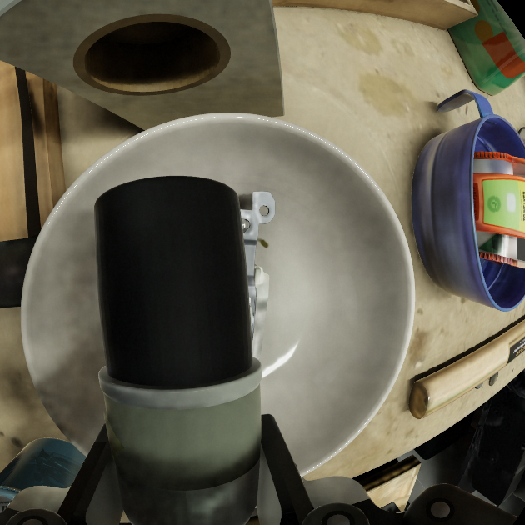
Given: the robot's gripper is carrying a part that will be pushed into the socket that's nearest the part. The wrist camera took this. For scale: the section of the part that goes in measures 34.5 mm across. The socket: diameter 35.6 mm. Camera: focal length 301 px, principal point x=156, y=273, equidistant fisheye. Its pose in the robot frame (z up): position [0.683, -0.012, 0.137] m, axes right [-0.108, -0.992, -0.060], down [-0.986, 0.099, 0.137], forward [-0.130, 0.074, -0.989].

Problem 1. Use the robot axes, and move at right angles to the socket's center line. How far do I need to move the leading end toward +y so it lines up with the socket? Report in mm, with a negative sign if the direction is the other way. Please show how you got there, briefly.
Move to the right ≈ 0.2 mm, along [-0.02, -1.00, -0.02]
Move away from the viewer ≈ 0.2 mm, along [0.00, 0.02, -1.00]
y: 0.2 × -1.0 + 0.2 × 0.02 = -0.2 mm
Answer: -0.2
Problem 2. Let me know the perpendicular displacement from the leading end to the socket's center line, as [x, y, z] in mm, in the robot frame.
[0.0, -0.2, -0.2]
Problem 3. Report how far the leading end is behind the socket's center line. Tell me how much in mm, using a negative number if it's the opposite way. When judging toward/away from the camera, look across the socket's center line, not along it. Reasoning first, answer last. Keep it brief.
Leading end at x=165, y=198, socket at x=152, y=62
Gap along the axis ≈ 37.4 mm
Pushed straight in, it lands at x=151, y=62
Its miss has a component of 0.3 px toward the viewer
Scale that way ≈ 1.91 px/mm
Offset = 0.3 / 1.91 = 0.2 mm
Answer: -0.2
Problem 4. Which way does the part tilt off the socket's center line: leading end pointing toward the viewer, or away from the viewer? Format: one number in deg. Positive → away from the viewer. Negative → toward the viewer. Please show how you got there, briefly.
If it were straight, the part would be seen about 83° from end-on
It's seen about 73° from end-on
Its rear end leans 83 - 73 = 10° toward the viewer, so its leading end points away from the viewer
Answer: 10
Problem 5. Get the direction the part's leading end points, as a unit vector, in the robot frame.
[0.98, -0.01, -0.18]
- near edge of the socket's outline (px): x=148, y=21
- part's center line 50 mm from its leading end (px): x=182, y=406
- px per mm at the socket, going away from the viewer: 1.9
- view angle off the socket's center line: 58 deg
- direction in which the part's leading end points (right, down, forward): [-0.08, -1.00, 0.04]
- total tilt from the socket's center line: 10 deg
